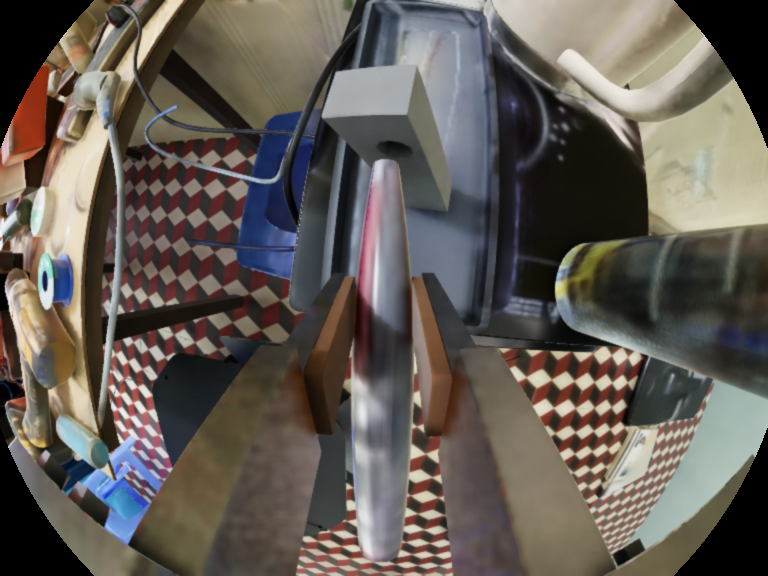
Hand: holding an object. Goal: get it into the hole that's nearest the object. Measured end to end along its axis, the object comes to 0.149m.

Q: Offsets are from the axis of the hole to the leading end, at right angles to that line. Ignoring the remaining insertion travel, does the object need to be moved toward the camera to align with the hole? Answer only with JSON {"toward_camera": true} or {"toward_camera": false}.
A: {"toward_camera": false}
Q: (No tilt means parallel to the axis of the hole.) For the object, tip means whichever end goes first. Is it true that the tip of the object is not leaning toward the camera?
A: Yes
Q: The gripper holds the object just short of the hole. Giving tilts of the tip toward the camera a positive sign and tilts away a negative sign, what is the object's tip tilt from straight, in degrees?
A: -3°
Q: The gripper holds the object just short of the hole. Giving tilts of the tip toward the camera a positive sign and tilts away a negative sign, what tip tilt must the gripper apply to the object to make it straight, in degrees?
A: +3°
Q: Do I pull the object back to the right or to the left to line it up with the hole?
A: right
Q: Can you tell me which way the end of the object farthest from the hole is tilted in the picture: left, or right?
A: Right
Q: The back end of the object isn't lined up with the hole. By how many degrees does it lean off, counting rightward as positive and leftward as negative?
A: +9°
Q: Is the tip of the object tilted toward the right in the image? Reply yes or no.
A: no
